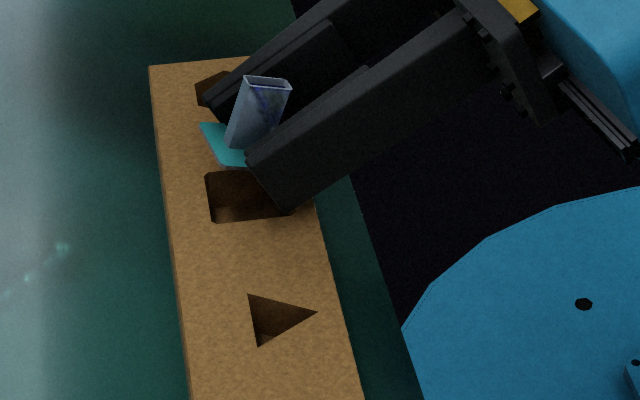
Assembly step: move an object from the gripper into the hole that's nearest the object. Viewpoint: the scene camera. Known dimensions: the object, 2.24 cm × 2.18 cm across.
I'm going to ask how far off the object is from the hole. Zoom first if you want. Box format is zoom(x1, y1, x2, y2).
zoom(140, 30, 370, 260)
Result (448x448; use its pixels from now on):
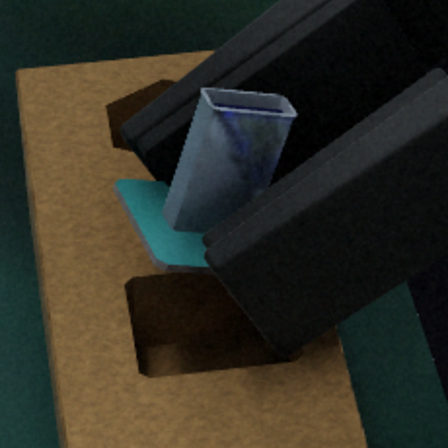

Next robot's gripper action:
Swing the object's top 19° left and 7° to the near side, pivoting on its lower end. Turn it 11° clockwise, as seen from its top. Move the object 0.9 mm right and 3.1 mm to the near side. Then guide it straight in.

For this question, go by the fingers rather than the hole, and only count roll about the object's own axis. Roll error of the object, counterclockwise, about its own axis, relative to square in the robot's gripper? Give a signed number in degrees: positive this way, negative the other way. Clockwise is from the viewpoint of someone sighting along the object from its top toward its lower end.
-5

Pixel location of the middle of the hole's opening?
[212, 318]

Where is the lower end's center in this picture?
[202, 239]

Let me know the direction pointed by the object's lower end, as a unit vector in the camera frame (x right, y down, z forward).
[-0.31, 0.81, 0.50]

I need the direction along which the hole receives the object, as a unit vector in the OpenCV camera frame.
[0.00, 0.76, 0.64]

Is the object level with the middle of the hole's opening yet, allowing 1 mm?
No

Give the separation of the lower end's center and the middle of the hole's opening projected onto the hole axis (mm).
12.3 mm

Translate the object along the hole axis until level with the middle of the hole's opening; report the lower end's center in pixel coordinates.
[205, 305]
